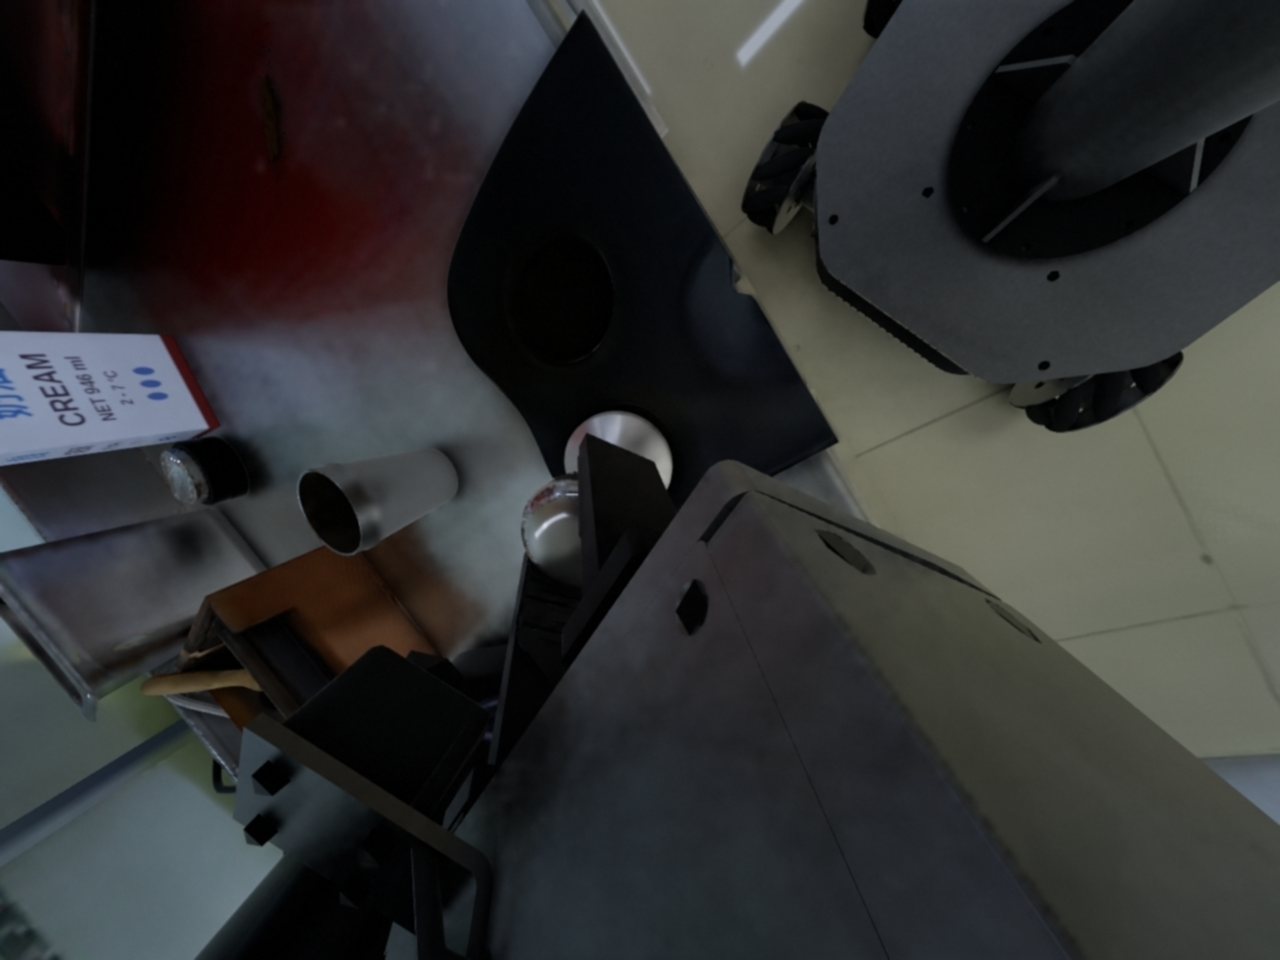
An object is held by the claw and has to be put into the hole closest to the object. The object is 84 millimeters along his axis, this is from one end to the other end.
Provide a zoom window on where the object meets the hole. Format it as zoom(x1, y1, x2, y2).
zoom(420, 280, 730, 590)
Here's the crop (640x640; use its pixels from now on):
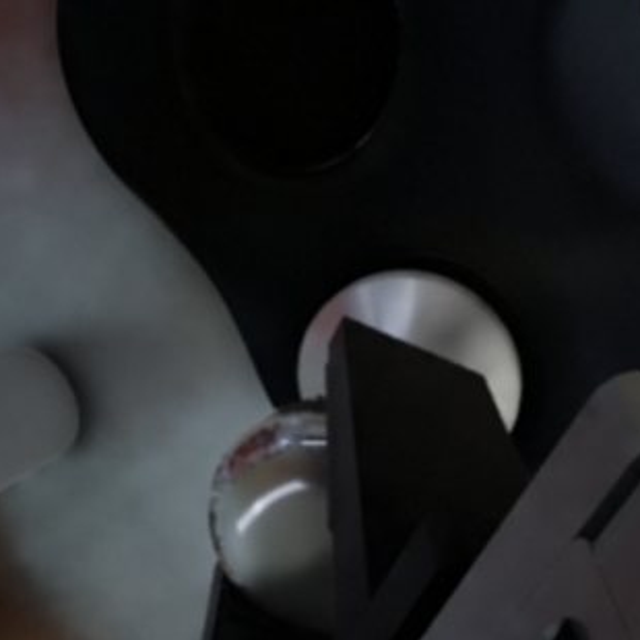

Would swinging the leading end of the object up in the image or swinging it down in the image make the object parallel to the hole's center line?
down

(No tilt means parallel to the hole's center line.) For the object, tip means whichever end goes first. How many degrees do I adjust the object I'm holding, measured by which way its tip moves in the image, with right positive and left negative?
14°

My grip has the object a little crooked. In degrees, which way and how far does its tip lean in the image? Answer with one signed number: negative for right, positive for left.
14°
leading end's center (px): (410, 379)
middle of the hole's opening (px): (424, 371)
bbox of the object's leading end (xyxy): [305, 270, 521, 478]
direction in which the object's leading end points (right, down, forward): [0.14, -0.37, 0.92]
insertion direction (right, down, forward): [0.37, -0.32, 0.87]
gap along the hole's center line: 9.0 mm
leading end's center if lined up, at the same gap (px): (410, 381)
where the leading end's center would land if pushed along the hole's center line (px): (424, 370)
